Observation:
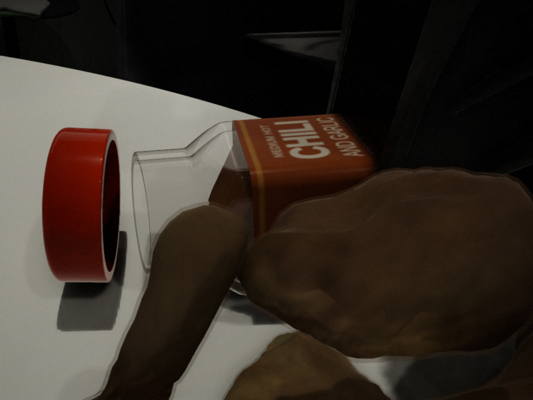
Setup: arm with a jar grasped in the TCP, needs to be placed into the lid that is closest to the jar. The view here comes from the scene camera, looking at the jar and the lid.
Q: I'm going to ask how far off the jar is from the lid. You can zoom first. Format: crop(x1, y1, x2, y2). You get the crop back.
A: crop(30, 70, 350, 390)
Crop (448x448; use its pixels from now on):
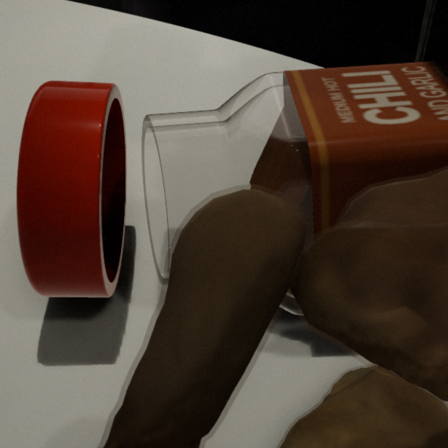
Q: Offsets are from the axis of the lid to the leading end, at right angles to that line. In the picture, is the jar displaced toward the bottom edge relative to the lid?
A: Yes
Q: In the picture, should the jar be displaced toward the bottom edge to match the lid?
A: No
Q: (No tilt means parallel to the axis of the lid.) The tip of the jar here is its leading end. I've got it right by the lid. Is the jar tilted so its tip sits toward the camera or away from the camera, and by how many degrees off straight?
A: Tip away from the camera, 3°
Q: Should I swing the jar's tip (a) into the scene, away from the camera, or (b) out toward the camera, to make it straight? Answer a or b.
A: b
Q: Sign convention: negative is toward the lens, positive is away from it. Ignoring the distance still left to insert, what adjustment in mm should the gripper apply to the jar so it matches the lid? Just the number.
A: -3.3
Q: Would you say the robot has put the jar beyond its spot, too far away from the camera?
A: Yes
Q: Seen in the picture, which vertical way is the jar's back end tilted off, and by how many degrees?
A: Up, 7°
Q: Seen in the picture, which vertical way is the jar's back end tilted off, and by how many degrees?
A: Up, 7°
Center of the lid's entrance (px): x=114, y=189
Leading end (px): x=156, y=202
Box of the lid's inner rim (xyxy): [100, 97, 124, 281]
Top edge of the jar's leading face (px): x=147, y=115
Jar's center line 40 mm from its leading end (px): x=336, y=184
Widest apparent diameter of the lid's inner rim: 184 px
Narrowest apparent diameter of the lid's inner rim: 23 px
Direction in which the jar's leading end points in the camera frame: [-0.98, 0.10, -0.16]
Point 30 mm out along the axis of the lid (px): x=257, y=193
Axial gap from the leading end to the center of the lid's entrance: 8.3 mm
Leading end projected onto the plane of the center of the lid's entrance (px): x=115, y=201
